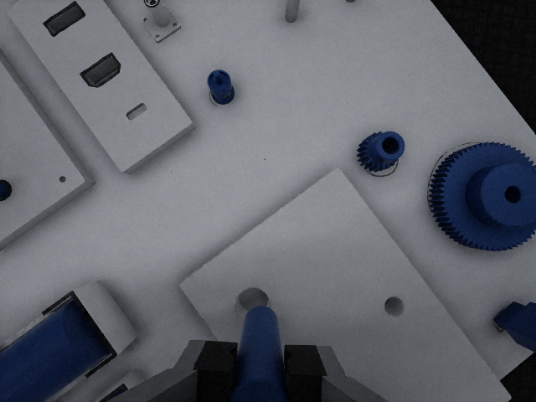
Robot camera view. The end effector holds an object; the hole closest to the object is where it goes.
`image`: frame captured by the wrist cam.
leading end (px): (261, 322)
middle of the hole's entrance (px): (252, 305)
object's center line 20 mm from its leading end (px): (260, 347)
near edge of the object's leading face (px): (262, 305)
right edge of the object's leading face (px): (278, 323)
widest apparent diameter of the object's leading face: 35 px
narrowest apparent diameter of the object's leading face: 34 px
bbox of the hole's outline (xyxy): [235, 288, 269, 323]
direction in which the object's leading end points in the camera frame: [-0.01, 0.05, 1.00]
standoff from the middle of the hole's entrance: 16 mm
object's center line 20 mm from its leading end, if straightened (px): (260, 347)
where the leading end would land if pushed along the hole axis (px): (261, 308)
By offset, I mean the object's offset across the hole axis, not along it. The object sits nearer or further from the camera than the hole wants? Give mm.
Further, 1 mm.
